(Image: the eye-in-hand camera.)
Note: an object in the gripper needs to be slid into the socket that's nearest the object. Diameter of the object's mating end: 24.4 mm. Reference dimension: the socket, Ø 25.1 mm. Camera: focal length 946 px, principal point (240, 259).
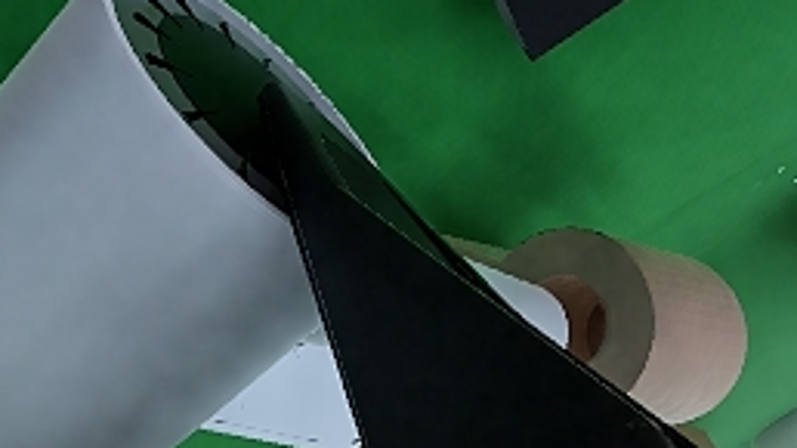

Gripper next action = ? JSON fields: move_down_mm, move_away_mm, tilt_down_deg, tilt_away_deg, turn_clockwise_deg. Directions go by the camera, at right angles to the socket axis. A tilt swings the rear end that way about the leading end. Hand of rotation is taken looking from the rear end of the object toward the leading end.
{"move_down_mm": -3.8, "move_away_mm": -0.7, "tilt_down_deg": 4, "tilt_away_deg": 9, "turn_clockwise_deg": 0}
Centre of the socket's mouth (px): (560, 323)
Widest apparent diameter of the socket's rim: 98 px
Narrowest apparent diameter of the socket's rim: 89 px
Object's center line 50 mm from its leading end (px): (421, 304)
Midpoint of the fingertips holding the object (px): (192, 263)
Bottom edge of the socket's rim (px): (553, 372)
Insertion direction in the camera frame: [0.75, 0.12, 0.65]
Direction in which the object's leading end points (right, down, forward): [0.63, 0.18, 0.75]
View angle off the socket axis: 30.5°
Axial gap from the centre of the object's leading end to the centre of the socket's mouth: 15.8 mm
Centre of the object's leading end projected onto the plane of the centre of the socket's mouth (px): (555, 338)
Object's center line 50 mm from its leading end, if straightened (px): (389, 317)
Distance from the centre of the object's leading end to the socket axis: 3.9 mm
